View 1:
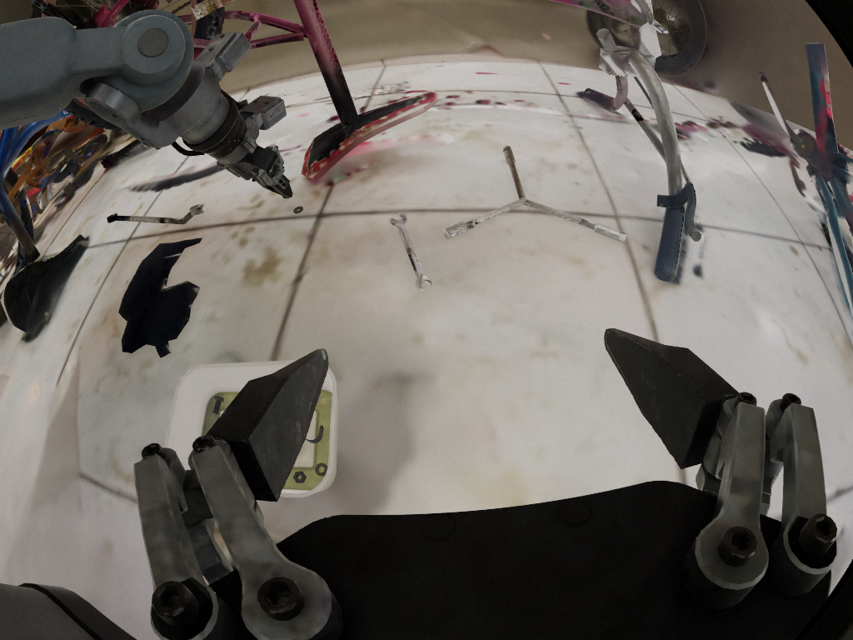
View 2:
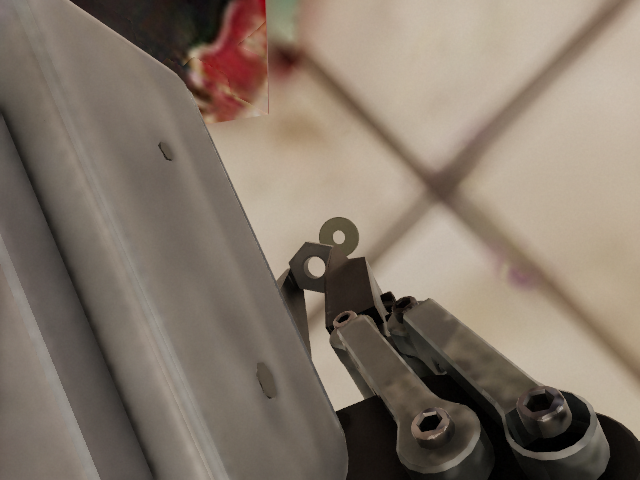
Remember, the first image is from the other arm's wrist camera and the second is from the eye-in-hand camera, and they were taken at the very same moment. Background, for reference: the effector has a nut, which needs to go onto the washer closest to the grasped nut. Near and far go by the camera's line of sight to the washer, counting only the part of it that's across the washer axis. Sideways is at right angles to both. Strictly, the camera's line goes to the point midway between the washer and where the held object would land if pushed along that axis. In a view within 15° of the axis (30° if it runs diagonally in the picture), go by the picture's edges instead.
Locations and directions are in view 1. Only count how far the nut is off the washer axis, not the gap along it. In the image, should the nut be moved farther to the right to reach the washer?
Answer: Yes
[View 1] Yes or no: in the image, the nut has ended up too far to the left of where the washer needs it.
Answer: Yes
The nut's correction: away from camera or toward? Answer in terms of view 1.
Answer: Away from the camera.
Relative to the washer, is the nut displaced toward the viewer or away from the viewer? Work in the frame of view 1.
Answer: Toward the viewer
